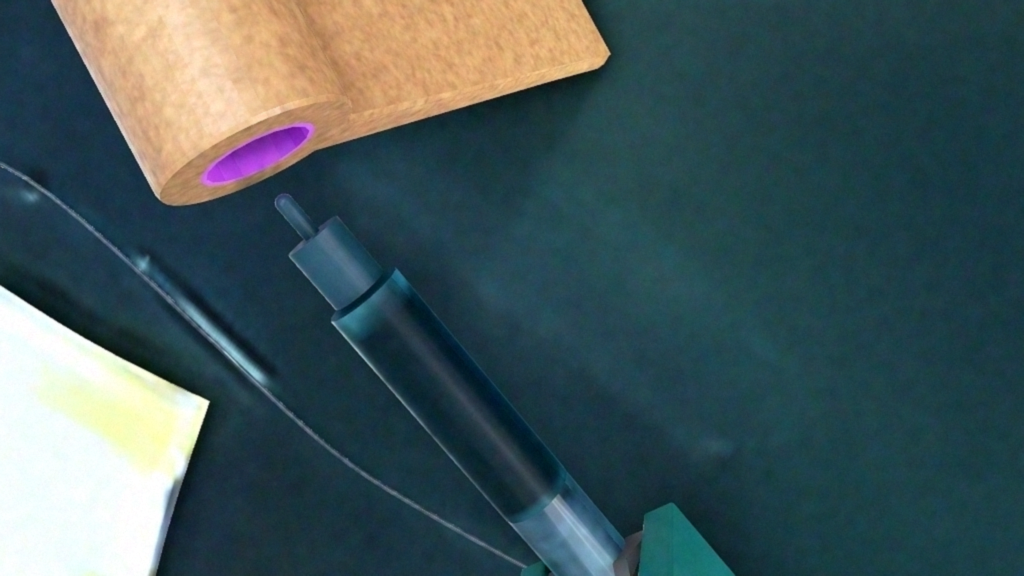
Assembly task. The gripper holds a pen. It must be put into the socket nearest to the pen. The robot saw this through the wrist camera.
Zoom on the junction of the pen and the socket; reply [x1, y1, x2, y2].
[100, 10, 580, 490]
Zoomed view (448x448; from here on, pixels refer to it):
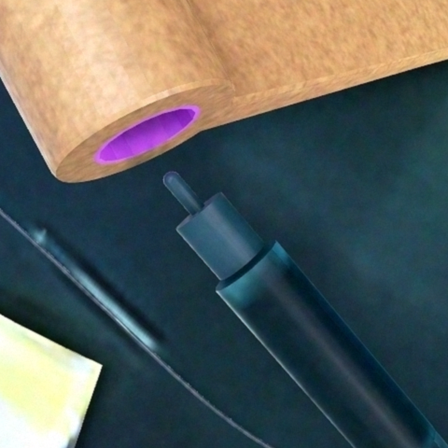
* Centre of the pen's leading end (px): (166, 173)
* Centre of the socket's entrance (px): (148, 135)
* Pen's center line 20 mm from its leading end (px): (278, 303)
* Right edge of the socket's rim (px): (195, 112)
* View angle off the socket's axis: 75 deg
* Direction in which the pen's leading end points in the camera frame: [-0.61, -0.75, -0.26]
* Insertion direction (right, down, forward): [-0.48, -0.88, 0.02]
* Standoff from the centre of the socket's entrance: 4.3 mm
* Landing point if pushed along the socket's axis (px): (148, 140)
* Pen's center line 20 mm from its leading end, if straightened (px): (249, 327)
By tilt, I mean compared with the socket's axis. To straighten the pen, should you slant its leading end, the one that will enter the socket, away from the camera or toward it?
away
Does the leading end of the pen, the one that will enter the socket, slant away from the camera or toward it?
toward
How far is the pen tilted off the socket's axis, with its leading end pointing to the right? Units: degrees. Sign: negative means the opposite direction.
-13
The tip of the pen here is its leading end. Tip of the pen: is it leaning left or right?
Left.
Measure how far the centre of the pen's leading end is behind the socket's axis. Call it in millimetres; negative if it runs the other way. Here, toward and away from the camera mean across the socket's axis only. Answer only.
2.0
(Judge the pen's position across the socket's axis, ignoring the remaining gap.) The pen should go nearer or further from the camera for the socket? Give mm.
Nearer, 2.0 mm.
